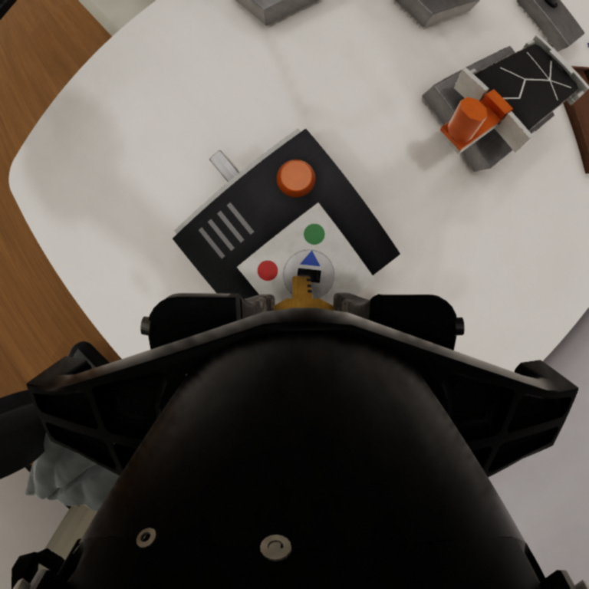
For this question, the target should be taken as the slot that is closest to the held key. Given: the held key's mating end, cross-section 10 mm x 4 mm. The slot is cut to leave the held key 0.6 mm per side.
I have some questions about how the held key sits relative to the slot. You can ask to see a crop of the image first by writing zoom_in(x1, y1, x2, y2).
zoom_in(240, 240, 340, 340)
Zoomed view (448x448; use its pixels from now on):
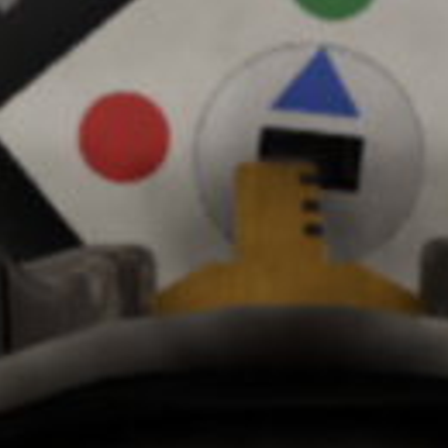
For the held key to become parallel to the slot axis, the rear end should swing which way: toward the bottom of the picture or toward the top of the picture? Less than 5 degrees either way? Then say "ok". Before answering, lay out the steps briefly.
Leading end at [273, 166]
20 mm back along its center line: [280, 258]
If it were straight, that would be at [279, 201]
The difference has a component of 59.8 px toward the bottom of the picture
At about 8.8 px/mm, that's 59.8 / 8.8 = 6.8 mm
Its rear end leans asin(6.8 / 20) = 20° that way, so its leading end points toward the top of the picture
=> up
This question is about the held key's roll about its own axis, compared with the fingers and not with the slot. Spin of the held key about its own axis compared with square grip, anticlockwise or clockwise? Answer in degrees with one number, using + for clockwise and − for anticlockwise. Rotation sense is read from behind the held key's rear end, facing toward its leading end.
1
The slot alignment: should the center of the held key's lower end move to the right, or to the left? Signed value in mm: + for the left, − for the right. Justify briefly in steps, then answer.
Leading end at [273, 166], slot at [309, 159]
Gap along the axis ≈ 5.7 mm
Pushed straight in, it lands at [272, 158]
Its miss has a component of 37.1 px to the left
Scale that way ≈ 7.78 px/mm
Offset = 37.1 / 7.78 = 4.8 mm
=> -4.8
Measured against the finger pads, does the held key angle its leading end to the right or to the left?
left
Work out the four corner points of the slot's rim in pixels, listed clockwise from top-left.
[265, 131], [358, 141], [353, 187], [260, 177]
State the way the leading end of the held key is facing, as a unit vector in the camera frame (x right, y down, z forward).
[-0.02, -0.56, 0.83]
